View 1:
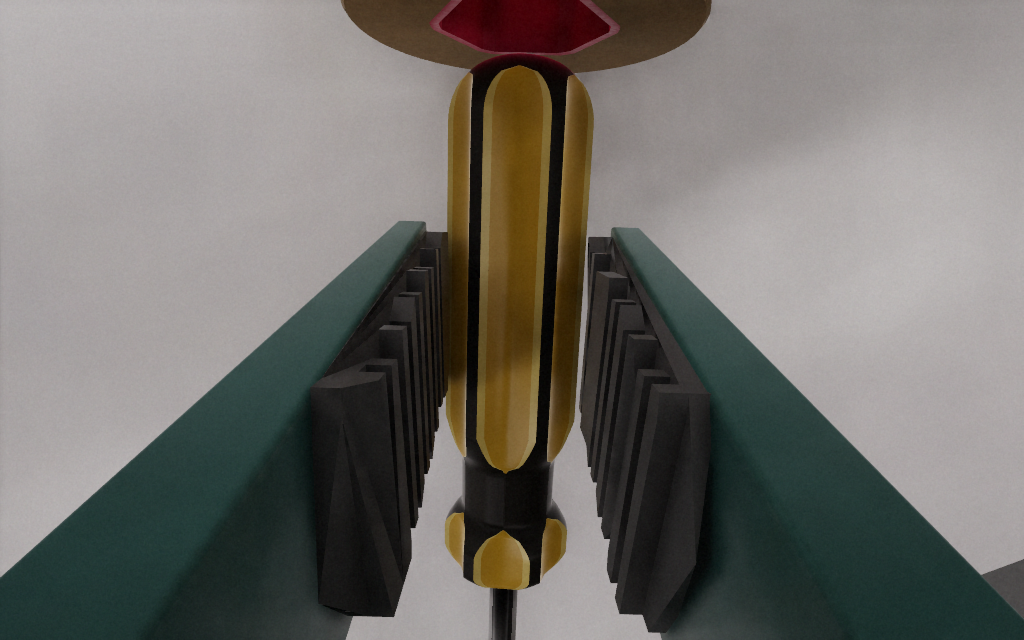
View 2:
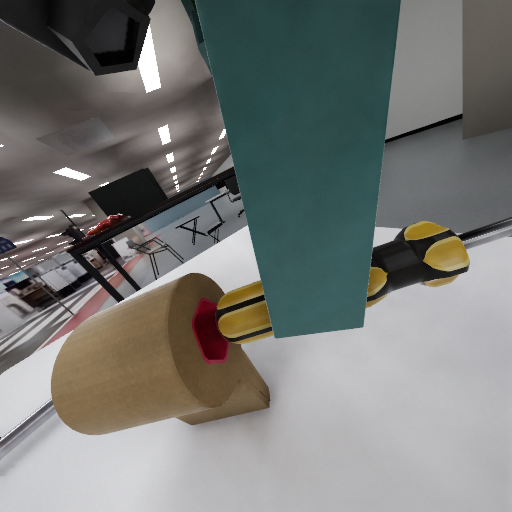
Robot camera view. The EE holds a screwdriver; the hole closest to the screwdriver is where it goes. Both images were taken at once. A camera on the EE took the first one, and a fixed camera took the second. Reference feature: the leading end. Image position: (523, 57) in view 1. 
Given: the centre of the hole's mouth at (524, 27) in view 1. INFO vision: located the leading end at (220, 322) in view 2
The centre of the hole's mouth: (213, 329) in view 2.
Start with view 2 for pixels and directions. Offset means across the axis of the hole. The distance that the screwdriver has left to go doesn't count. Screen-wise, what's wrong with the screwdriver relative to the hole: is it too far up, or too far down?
It's too far up on the screen.

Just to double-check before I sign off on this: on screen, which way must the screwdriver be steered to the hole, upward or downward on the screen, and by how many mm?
Downward, 2 mm

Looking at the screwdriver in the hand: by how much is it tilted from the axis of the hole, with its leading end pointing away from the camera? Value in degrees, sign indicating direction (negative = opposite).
-1

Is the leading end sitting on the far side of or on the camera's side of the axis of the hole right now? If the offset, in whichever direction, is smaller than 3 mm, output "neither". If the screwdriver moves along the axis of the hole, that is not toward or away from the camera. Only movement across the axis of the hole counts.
neither

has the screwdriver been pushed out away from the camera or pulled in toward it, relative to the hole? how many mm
pulled in toward the camera, 1 mm
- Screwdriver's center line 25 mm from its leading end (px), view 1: (516, 238)
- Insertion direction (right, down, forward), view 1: [0.04, -0.98, -0.20]
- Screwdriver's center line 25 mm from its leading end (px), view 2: (279, 302)
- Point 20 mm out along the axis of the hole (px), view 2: (258, 314)
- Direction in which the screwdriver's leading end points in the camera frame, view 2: [-0.91, 0.36, 0.20]
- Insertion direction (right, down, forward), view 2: [-0.90, 0.38, 0.20]
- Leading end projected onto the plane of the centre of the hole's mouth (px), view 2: (210, 325)
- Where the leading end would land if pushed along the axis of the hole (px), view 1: (524, 22)
